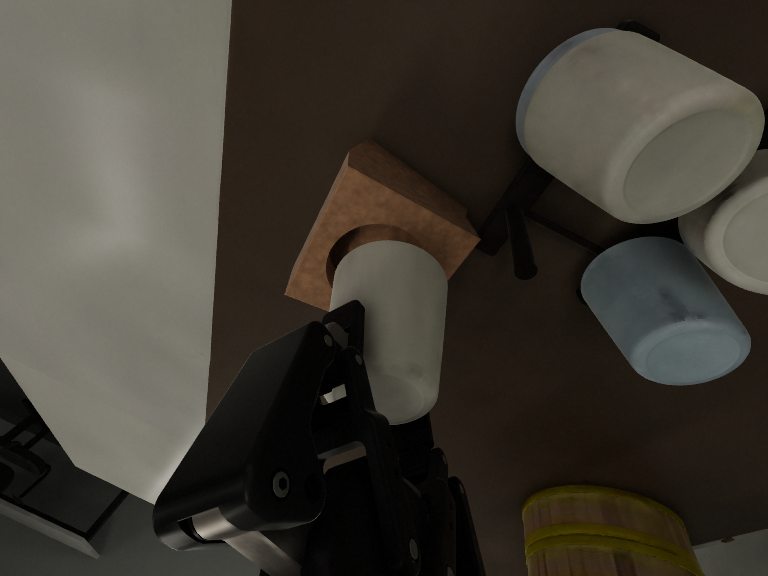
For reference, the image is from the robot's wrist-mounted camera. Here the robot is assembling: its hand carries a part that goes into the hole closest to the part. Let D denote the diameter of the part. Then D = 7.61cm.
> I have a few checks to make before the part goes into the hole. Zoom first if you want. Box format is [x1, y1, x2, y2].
[290, 140, 590, 440]
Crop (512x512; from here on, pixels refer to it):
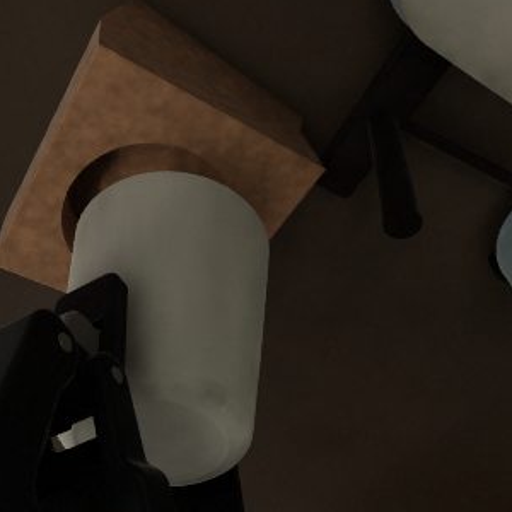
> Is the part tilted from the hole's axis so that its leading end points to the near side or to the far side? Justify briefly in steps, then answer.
Leading end at (170, 253)
50 mm back along its center line: (159, 352)
If it were straight, that would be at (183, 342)
The difference has a component of 9.0 px to the far side
At about 2.22 px/mm, that's 9.0 / 2.22 = 4.1 mm
Its back end leans asin(4.1 / 50) = 5° that way, so its leading end points to the near side
Answer: near side
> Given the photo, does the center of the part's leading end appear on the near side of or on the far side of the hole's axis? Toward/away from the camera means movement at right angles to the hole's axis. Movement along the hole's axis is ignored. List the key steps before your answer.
Leading end at (170, 253), hole at (148, 223)
Gap along the axis ≈ 39.8 mm
Pushed straight in, it lands at (163, 202)
Its miss has a component of 18.5 px to the near side
Scale that way ≈ 1.88 px/mm
Offset = 18.5 / 1.88 = 9.8 mm
Answer: near side
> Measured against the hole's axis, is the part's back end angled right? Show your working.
Leading end at (170, 253)
50 mm back along its center line: (159, 352)
If it were straight, that would be at (183, 342)
The difference has a component of 24.1 px left
At about 3.1 px/mm, that's 24.1 / 3.1 = 7.8 mm
Its back end leans asin(7.8 / 50) = 9° that way, so its leading end points right
Answer: no
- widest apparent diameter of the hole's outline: 173 px
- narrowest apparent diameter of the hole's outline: 147 px
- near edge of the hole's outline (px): (138, 143)
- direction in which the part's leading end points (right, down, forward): [0.09, -0.65, 0.76]
